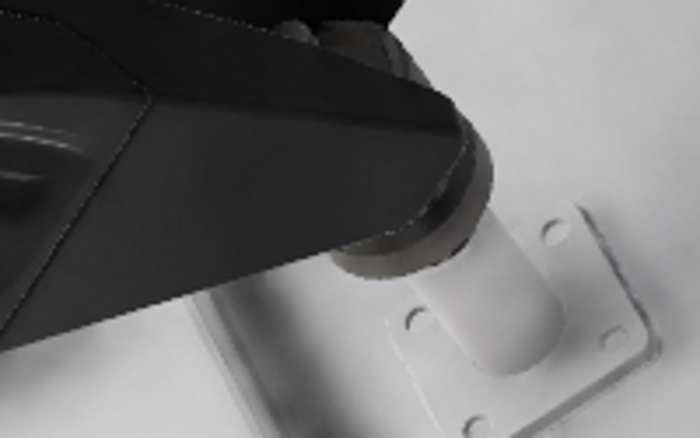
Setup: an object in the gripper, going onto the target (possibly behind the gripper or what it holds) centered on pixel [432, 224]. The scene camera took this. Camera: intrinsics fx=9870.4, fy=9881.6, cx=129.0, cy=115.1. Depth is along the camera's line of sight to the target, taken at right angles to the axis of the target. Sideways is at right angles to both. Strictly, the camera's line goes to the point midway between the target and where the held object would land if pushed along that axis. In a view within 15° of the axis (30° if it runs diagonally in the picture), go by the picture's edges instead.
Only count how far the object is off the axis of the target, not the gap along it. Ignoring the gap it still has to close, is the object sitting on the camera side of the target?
No
